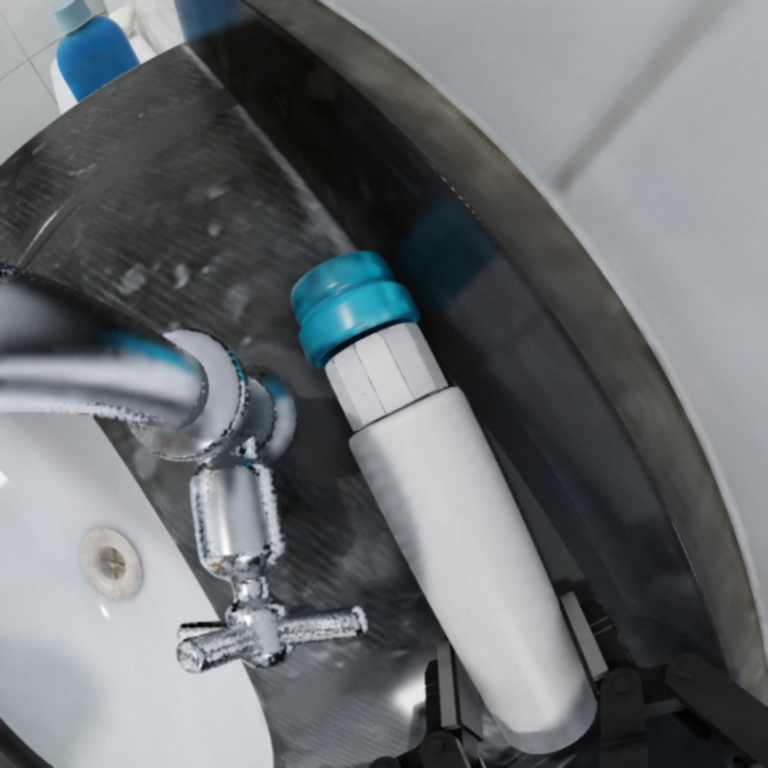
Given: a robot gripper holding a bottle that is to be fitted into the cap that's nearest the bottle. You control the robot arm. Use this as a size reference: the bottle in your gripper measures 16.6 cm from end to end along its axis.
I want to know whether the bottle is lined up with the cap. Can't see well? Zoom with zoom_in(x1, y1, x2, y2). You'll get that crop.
zoom_in(190, 230, 620, 660)
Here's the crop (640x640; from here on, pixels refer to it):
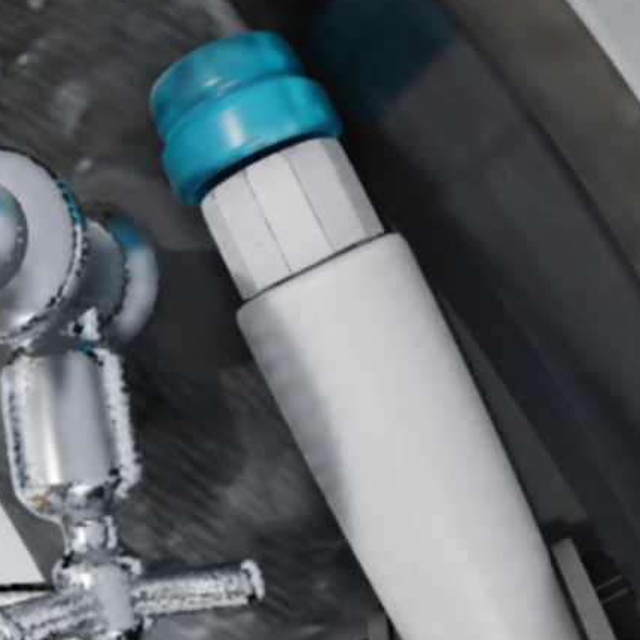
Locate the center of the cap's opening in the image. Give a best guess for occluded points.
[263, 168]
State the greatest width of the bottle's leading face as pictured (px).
152 px
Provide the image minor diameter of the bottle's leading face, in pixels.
31 px
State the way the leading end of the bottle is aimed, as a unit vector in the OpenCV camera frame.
[-0.44, -0.89, 0.11]
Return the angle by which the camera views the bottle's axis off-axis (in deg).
78°
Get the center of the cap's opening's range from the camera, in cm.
12.9 cm
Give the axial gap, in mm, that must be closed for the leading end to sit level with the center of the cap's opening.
1.4 mm
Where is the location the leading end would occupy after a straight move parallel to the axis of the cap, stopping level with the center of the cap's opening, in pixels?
[266, 169]
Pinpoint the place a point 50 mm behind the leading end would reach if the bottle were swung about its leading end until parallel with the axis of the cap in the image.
[366, 382]
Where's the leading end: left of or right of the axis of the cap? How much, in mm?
right, 0.7 mm
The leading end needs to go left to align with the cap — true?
yes
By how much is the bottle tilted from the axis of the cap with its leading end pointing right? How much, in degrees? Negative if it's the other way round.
-1
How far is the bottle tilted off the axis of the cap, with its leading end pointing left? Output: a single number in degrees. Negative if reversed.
1
